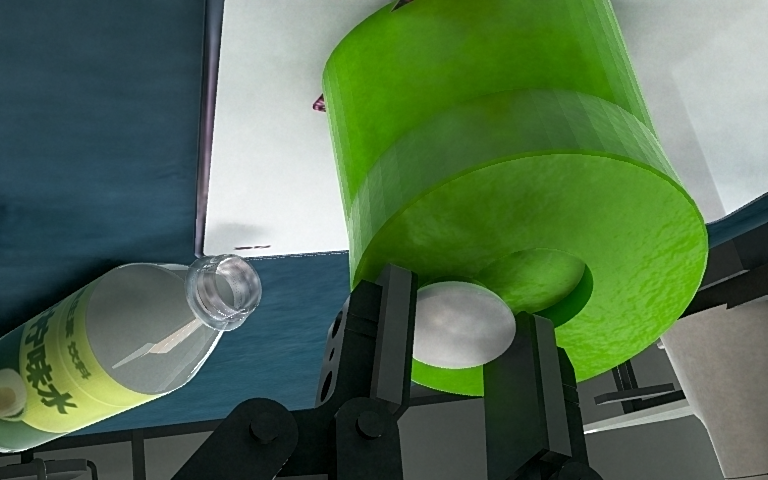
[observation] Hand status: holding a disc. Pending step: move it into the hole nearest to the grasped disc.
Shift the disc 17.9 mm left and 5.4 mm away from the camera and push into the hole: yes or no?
No. That move goes the wrong way. Tilt the disc's rear end 8° right, pivoting on its leading end. Shift the disc 17.9 mm right and 5.4 mm away from the camera. Then guide it straight in.

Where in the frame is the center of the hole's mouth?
(528,295)

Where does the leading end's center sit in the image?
(453,303)

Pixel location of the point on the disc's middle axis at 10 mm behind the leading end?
(453,335)

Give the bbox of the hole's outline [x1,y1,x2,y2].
[463, 248, 593, 336]

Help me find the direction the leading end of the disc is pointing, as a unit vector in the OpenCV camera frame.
[0.07, -0.68, 0.73]

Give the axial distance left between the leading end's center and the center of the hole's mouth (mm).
1.9

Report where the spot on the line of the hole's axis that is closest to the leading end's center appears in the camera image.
(529,301)

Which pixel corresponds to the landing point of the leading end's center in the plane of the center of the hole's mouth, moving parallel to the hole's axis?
(452,297)

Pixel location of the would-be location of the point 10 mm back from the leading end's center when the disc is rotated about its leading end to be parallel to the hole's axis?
(459,335)

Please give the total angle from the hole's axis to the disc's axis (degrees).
8
